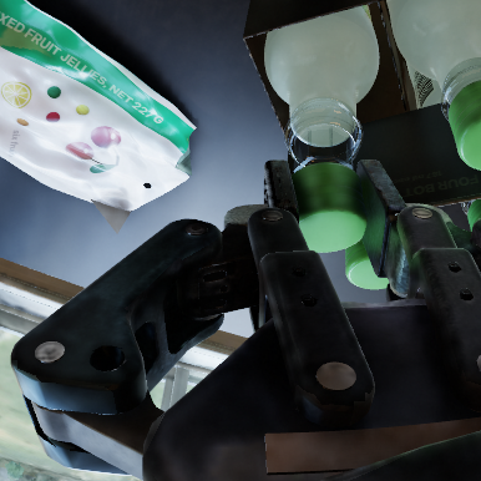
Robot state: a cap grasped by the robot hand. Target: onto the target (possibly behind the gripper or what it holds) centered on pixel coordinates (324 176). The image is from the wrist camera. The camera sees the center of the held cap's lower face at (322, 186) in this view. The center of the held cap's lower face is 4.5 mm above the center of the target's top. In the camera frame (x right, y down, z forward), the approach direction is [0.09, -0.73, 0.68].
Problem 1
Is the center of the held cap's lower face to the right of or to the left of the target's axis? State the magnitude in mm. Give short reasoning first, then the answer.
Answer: Leading end at (322, 186), target at (324, 176)
Gap along the axis ≈ 4.5 mm
Pushed straight on, it lands at (322, 176)
Its miss has a component of 1.8 px to the left
Scale that way ≈ 3.05 px/mm
Offset = 1.8 / 3.05 = 0.6 mm
Answer: 0.6 mm left

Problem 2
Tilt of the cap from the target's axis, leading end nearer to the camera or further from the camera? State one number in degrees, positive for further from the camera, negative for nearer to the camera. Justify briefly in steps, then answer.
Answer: Leading end at (322, 186)
10 mm back along its center line: (325, 212)
If it were straight, that would be at (322, 210)
The difference has a component of 1.9 px further from the camera
At about 2.1 px/mm, that's 1.9 / 2.1 = 0.9 mm
Its rear end leans asin(0.9 / 10) = 5° that way, so its leading end points nearer to the camera
Answer: -5

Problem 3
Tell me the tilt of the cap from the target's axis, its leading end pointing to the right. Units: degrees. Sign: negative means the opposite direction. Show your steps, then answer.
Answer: Leading end at (322, 186)
10 mm back along its center line: (325, 212)
If it were straight, that would be at (322, 210)
The difference has a component of 3.0 px to the right
At about 3.22 px/mm, that's 3.0 / 3.22 = 0.9 mm
Its rear end leans asin(0.9 / 10) = 5° that way, so its leading end points to the left
Answer: -5
